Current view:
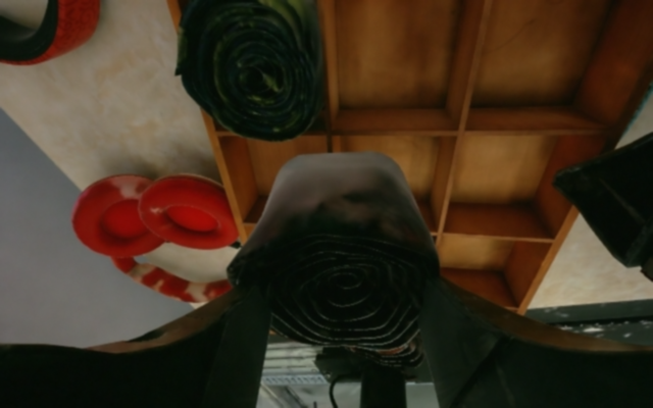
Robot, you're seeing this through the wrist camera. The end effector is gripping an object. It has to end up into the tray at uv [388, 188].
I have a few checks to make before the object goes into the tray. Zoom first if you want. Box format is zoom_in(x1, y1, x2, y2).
zoom_in(160, 18, 550, 408)
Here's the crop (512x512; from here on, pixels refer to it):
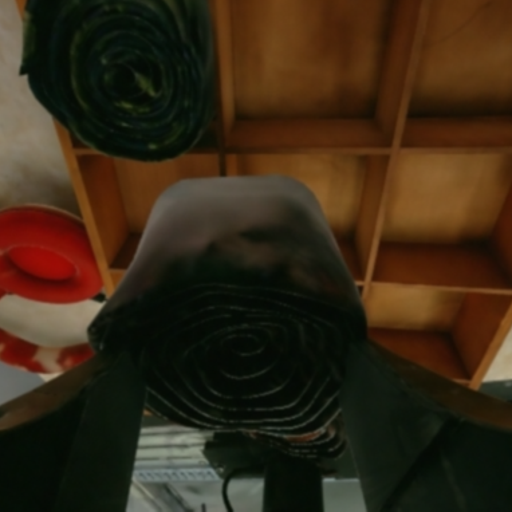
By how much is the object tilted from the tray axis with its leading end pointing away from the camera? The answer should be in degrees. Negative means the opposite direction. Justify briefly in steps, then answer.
Leading end at (235, 252)
50 mm back along its center line: (237, 329)
If it were straight, that would be at (220, 329)
The difference has a component of 1.5 px closer to the camera
At about 1.81 px/mm, that's 1.5 / 1.81 = 0.8 mm
Its back end leans asin(0.8 / 50) = 1° that way, so its leading end points farther from the camera
Answer: 1
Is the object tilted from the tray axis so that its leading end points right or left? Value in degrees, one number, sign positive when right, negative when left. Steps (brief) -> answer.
Leading end at (235, 252)
50 mm back along its center line: (237, 329)
If it were straight, that would be at (220, 329)
The difference has a component of 16.5 px right
At about 2.63 px/mm, that's 16.5 / 2.63 = 6.3 mm
Its back end leans asin(6.3 / 50) = 7° that way, so its leading end points left
Answer: -7
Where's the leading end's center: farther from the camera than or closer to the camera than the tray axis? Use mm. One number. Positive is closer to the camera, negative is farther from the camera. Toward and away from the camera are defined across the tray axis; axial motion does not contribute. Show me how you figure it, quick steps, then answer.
Leading end at (235, 252), tray at (300, 222)
Gap along the axis ≈ 37.1 mm
Pushed straight in, it lands at (243, 213)
Its miss has a component of 5.6 px closer to the camera
Scale that way ≈ 1.52 px/mm
Offset = 5.6 / 1.52 = 3.7 mm
Answer: 3.7
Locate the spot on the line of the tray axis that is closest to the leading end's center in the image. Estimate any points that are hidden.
(302, 263)
